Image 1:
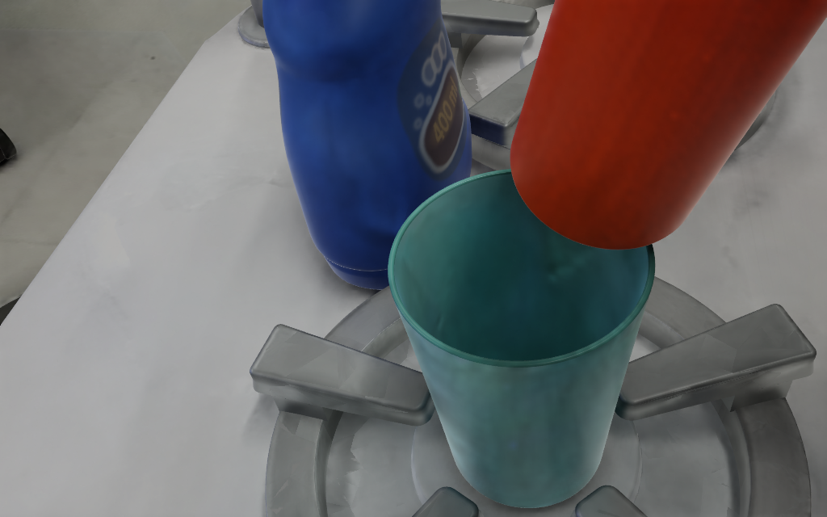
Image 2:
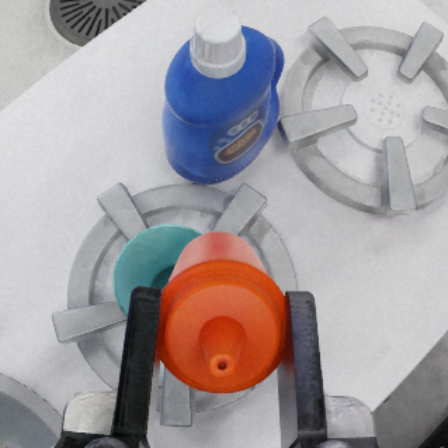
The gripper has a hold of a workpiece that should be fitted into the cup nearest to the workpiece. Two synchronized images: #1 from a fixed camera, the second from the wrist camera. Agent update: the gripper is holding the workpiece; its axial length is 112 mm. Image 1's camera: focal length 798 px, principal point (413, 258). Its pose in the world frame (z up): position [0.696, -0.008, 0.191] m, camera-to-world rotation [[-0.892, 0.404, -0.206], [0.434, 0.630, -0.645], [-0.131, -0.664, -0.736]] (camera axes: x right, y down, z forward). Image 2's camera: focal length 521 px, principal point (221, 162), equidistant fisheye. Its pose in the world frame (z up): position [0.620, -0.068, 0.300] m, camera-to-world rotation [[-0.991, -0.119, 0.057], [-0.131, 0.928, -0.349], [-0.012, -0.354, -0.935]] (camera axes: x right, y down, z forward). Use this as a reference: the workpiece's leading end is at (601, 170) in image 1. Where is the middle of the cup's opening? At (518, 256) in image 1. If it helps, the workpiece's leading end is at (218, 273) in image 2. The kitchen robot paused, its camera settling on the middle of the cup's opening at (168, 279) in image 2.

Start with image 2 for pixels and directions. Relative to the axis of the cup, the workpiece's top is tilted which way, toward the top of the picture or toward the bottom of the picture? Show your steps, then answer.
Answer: Lower end at (218, 273)
50 mm back along its center line: (220, 299)
If it were straight, that would be at (215, 250)
The difference has a component of 48.0 px toward the bottom of the picture
At about 3.13 px/mm, that's 48.0 / 3.13 = 15.3 mm
Its top leans asin(15.3 / 50) = 18° that way, so its lower end points toward the top of the picture
Answer: Down
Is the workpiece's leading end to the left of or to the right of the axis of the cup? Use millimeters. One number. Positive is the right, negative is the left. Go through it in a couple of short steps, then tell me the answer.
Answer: Lower end at (218, 273), cup at (168, 279)
Gap along the axis ≈ 7.6 mm
Pushed straight in, it lands at (218, 276)
Its miss has a component of 49.8 px to the right
Scale that way ≈ 2.36 px/mm
Offset = 49.8 / 2.36 = 21.1 mm
Answer: 21.1
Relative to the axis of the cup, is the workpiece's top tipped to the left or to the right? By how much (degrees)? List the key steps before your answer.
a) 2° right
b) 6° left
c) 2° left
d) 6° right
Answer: Lower end at (218, 273)
50 mm back along its center line: (220, 299)
If it were straight, that would be at (215, 250)
The difference has a component of 4.3 px to the right
At about 3.18 px/mm, that's 4.3 / 3.18 = 1.4 mm
Its top leans asin(1.4 / 50) = 2° that way, so its lower end points to the left
Answer: a
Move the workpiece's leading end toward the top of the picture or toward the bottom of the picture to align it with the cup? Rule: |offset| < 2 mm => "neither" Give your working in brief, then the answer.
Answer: Lower end at (218, 273), cup at (168, 279)
Gap along the axis ≈ 7.6 mm
Pushed straight in, it lands at (218, 276)
Its miss has a component of 3.1 px toward the top of the picture
Scale that way ≈ 2.33 px/mm
Offset = 3.1 / 2.33 = 1.3 mm
Answer: neither
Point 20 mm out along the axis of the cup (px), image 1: (513, 176)
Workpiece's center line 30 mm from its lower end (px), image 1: (655, 58)
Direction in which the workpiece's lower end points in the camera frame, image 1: [-0.07, 0.47, 0.88]
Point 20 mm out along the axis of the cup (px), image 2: (163, 272)
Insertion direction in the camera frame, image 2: [0.01, 0.35, 0.94]
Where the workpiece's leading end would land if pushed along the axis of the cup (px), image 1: (600, 199)
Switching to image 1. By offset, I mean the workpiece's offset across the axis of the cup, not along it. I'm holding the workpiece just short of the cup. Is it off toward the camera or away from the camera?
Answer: It's off away from the camera.
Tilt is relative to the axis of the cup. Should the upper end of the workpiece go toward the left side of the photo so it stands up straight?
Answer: Yes
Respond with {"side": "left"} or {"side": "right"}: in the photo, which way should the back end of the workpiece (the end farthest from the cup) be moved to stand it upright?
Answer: {"side": "left"}
